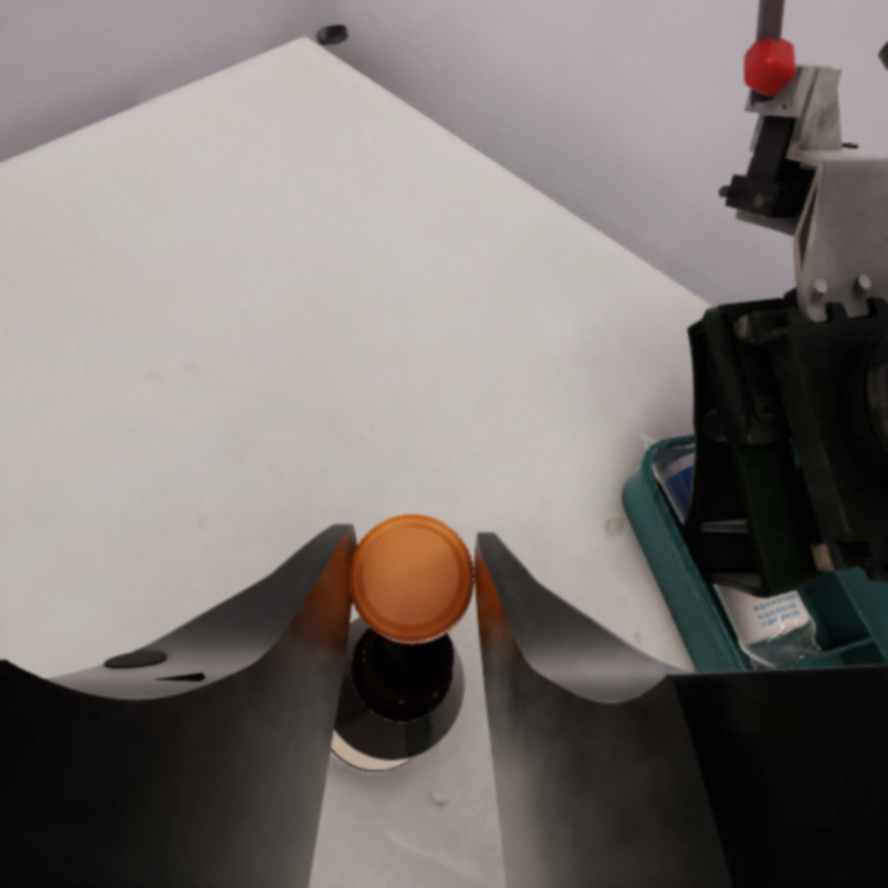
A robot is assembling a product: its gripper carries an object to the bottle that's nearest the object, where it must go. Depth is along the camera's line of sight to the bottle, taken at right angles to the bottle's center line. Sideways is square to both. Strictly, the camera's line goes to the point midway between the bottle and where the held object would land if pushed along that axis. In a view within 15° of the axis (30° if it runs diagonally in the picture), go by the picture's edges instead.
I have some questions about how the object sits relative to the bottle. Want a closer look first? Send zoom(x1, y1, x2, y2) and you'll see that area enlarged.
zoom(200, 450, 520, 770)
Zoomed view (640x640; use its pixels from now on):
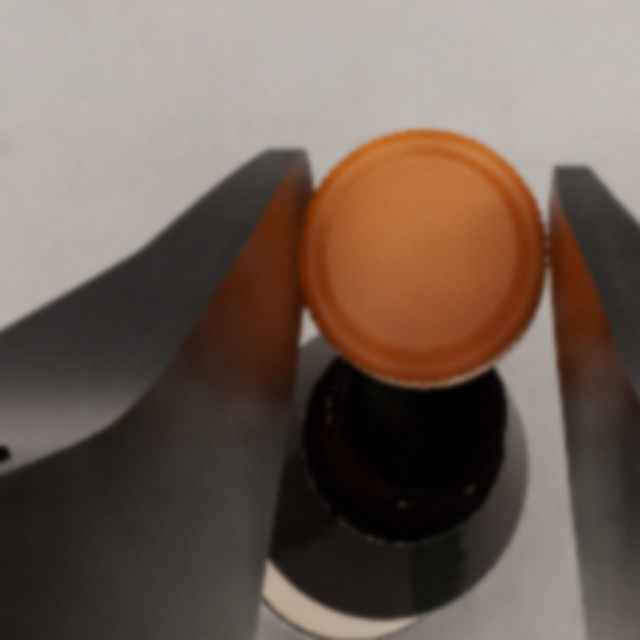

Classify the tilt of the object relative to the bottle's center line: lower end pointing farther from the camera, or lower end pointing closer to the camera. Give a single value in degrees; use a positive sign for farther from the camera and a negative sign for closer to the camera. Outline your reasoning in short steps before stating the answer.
Lower end at [427, 264]
10 mm back along its center line: [424, 257]
If it were straight, that would be at [440, 237]
The difference has a component of 23.6 px closer to the camera
At about 8.17 px/mm, that's 23.6 / 8.17 = 2.9 mm
Its tail end leans asin(2.9 / 10) = 17° that way, so its lower end points farther from the camera
Answer: 17

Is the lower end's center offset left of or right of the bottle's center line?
Left

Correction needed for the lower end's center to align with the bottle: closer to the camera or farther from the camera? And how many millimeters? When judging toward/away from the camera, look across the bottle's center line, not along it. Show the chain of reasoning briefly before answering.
Lower end at [427, 264], bottle at [420, 409]
Gap along the axis ≈ 21.7 mm
Pushed straight on, it lands at [404, 315]
Its miss has a component of 73.7 px farther from the camera
Scale that way ≈ 7.36 px/mm
Offset = 73.7 / 7.36 = 10.0 mm
Answer: Closer, 10.0 mm

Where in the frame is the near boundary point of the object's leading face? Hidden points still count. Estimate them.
[369, 373]

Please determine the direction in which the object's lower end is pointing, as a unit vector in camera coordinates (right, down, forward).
[-0.01, 0.30, 0.96]

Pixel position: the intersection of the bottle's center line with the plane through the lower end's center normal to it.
[446, 368]
